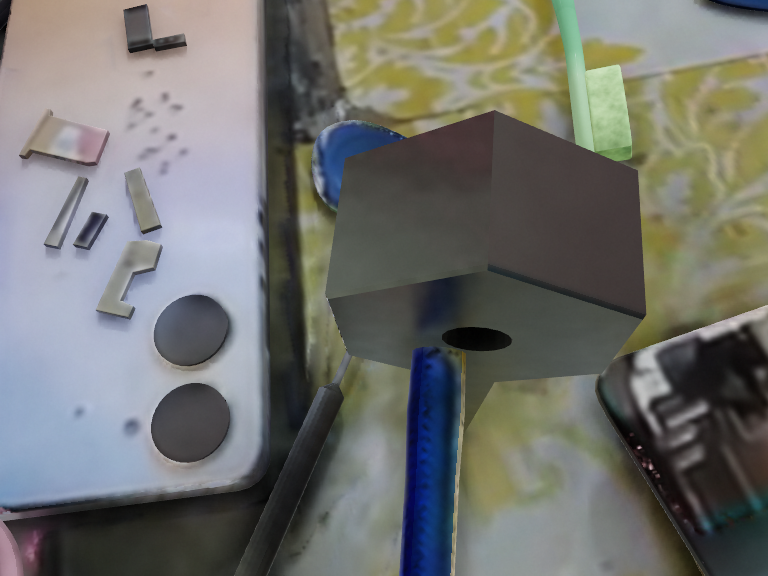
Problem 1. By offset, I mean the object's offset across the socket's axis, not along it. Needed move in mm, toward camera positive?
3.4 mm

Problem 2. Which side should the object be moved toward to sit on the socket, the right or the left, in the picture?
right

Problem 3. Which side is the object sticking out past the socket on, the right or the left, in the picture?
left

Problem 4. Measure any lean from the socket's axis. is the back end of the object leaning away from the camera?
yes
